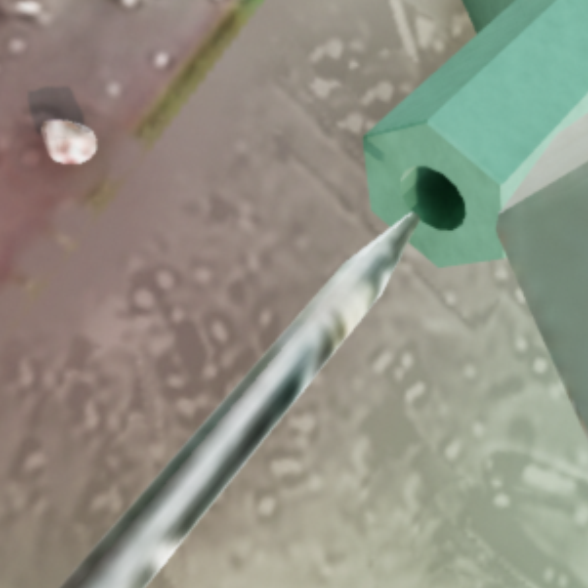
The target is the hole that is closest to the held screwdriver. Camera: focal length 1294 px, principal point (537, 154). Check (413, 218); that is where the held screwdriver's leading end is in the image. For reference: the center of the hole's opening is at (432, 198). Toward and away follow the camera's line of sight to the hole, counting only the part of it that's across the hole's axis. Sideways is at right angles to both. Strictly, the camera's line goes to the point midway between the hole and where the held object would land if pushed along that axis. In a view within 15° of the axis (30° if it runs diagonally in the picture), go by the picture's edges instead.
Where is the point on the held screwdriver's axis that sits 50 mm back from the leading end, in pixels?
(181, 494)
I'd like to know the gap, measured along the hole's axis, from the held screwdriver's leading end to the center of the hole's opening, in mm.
4.0 mm
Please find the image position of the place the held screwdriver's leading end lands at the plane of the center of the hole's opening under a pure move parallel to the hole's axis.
(431, 199)
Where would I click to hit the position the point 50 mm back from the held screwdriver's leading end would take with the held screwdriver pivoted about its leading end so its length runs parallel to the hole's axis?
(116, 519)
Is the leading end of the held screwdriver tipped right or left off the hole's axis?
Left
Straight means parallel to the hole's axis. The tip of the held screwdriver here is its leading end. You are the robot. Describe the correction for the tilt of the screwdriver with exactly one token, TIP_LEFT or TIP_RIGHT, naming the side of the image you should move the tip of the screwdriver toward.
TIP_RIGHT
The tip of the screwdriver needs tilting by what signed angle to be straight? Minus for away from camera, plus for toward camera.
+13°
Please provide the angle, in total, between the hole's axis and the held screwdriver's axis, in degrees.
13°
